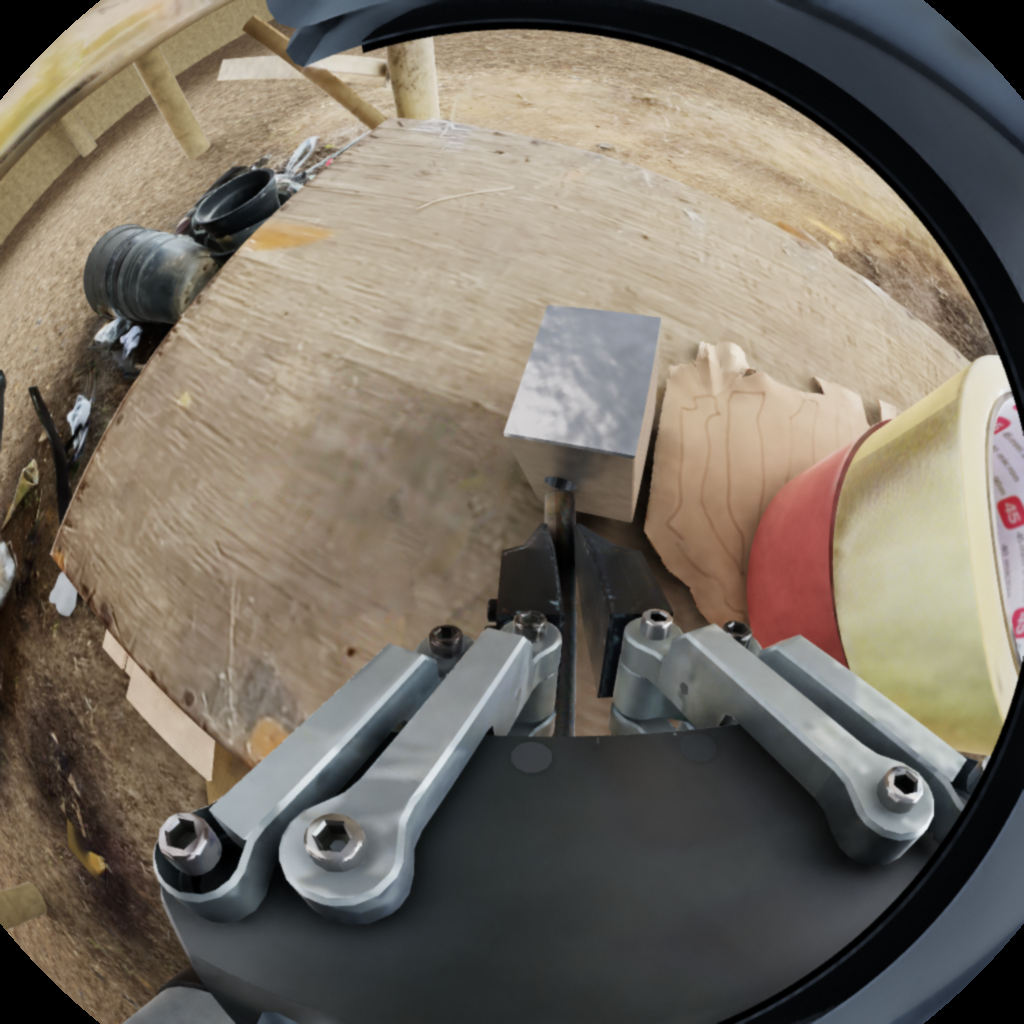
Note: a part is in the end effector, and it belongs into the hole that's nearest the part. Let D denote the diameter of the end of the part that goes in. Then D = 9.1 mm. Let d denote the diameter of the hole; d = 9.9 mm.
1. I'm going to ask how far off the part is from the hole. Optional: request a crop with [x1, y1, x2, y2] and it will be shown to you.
[480, 440, 610, 570]
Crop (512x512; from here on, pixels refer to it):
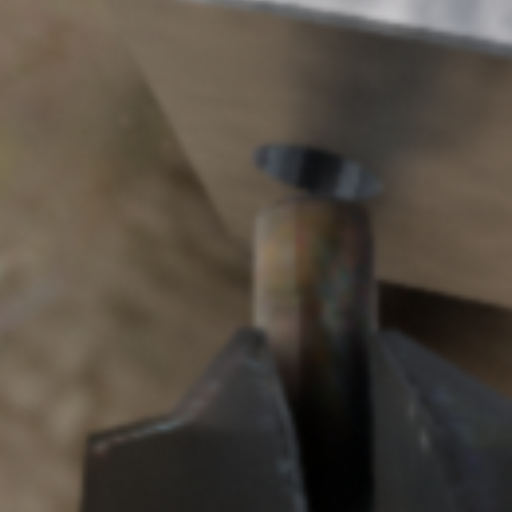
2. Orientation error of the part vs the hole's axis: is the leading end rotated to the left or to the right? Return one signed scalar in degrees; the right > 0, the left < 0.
-15
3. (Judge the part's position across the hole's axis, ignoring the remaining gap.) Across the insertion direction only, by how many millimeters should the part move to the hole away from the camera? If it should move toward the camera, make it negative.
-5 mm
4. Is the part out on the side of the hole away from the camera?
Yes
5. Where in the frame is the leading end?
[314, 204]
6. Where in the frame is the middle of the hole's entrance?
[315, 172]
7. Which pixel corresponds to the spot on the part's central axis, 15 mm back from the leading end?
[316, 396]
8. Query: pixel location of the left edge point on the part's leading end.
[256, 203]
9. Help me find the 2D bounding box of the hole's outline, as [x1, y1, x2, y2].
[251, 143, 380, 199]
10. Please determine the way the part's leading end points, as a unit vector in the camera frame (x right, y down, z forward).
[0.02, -0.97, 0.26]
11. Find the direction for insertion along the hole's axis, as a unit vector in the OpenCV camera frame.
[0.28, -0.93, 0.24]
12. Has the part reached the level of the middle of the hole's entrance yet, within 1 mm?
yes
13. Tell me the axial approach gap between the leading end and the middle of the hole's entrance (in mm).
1 mm
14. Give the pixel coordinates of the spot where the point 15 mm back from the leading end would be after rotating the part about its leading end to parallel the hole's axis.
[262, 389]
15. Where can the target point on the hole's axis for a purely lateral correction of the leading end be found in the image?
[313, 182]
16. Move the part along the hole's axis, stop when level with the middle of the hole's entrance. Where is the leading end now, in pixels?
[317, 194]
